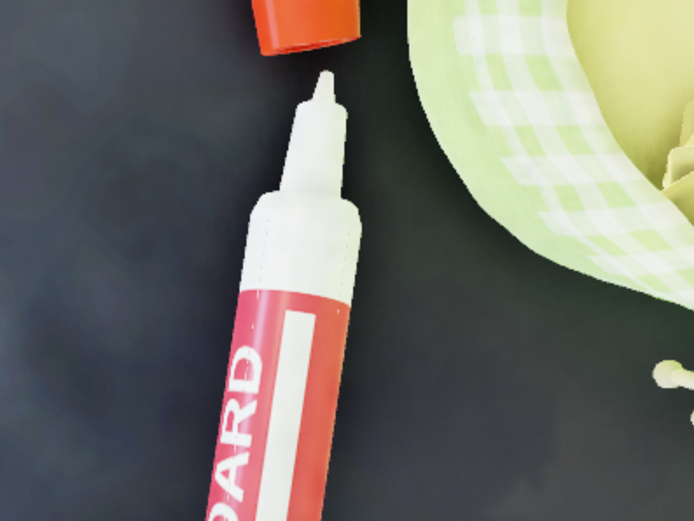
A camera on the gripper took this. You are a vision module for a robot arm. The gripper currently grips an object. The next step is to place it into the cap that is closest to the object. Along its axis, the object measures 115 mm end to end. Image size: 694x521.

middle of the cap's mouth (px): [310, 46]
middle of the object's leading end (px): [327, 72]
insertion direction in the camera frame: [-0.16, -0.97, -0.21]
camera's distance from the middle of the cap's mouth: 17.2 cm
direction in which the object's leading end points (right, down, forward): [0.15, -0.99, 0.07]
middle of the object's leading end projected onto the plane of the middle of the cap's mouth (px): [323, 43]
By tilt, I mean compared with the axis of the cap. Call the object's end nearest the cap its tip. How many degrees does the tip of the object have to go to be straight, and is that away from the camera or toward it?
19°, toward the camera
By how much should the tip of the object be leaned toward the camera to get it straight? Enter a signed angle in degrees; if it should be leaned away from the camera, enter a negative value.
19°
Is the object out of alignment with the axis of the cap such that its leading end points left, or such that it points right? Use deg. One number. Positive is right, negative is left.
14
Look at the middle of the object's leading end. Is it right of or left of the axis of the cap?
right
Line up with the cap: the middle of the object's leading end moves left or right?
left
